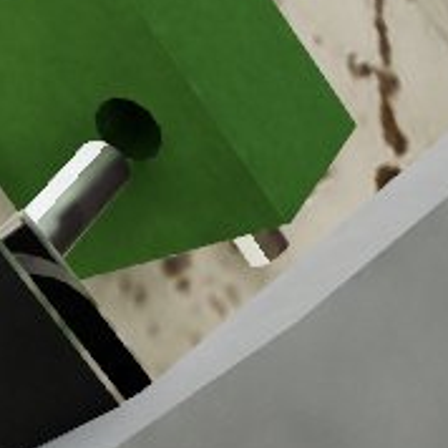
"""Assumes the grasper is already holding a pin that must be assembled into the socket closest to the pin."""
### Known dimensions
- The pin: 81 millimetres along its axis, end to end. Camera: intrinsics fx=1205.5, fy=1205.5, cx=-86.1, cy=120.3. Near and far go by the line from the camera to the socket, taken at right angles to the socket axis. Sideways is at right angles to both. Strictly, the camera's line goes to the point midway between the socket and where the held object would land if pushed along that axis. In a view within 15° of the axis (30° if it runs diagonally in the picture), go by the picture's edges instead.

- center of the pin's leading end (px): (105, 163)
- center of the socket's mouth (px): (128, 129)
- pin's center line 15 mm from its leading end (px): (56, 220)
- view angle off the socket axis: 45°
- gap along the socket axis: 0.001 m
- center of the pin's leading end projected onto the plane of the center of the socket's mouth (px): (110, 158)
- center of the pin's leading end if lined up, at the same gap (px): (123, 134)
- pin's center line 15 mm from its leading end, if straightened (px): (58, 217)
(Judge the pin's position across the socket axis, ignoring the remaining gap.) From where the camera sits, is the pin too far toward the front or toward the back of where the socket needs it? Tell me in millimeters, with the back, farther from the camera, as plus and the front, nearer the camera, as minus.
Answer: +8 mm
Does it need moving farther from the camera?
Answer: No.
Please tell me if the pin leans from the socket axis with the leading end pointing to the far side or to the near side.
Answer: near side
